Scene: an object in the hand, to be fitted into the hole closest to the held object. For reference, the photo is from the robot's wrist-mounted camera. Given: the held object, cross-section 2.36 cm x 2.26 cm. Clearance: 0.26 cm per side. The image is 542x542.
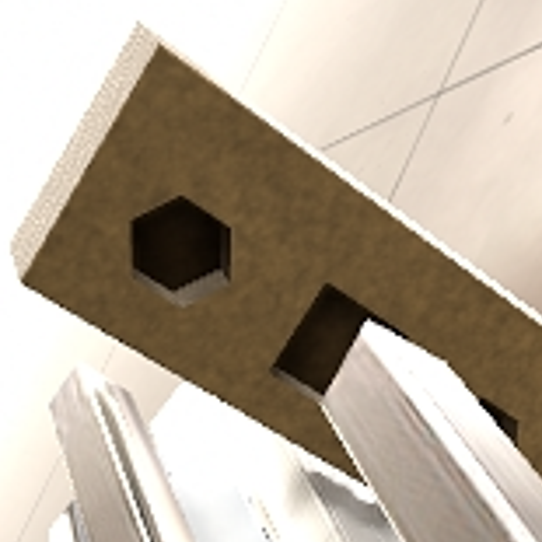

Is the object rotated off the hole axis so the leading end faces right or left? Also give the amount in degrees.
1° right
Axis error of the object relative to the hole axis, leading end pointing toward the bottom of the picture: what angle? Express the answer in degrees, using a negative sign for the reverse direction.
0
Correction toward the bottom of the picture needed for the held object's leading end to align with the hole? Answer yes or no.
Yes
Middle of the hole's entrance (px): (340, 355)
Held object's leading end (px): (384, 385)
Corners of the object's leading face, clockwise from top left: (367, 318), (447, 364), (400, 447), (319, 406)
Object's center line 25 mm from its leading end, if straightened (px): (412, 421)
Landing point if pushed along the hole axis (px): (332, 318)
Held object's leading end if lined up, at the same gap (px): (392, 425)
